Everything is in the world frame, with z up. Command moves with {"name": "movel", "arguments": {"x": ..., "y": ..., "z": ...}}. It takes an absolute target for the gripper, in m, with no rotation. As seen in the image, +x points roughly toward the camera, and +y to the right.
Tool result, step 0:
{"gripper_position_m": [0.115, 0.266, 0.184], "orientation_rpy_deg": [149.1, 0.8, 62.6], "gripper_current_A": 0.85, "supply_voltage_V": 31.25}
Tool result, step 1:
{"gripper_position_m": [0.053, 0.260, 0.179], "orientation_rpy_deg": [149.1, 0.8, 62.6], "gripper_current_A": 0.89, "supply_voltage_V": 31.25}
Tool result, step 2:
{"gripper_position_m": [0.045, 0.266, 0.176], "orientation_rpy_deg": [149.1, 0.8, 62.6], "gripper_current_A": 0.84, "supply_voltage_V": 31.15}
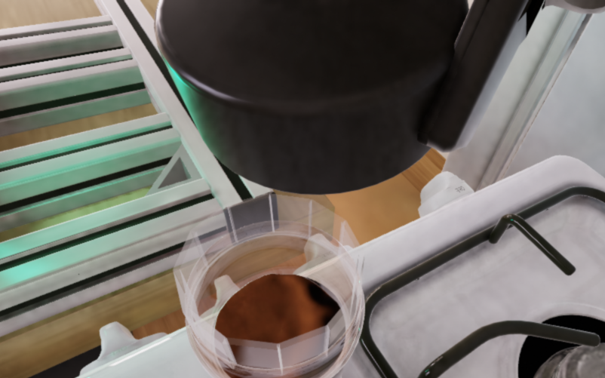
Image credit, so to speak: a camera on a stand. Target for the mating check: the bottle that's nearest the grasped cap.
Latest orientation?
[149.1, 0.8, 62.6]
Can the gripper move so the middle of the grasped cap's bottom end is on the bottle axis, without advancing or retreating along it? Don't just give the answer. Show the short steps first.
Now at [0.045, 0.266, 0.176]
Move by [0.019, -0.009, 0.000]
x: 0.045 + 0.019 = 0.064
y: 0.266 - 0.009 = 0.257
z: 0.176 + 0.000 = 0.176
Final answer: {"name": "movel", "arguments": {"x": 0.064, "y": 0.257, "z": 0.176}}
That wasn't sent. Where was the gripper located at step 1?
[0.053, 0.260, 0.179]
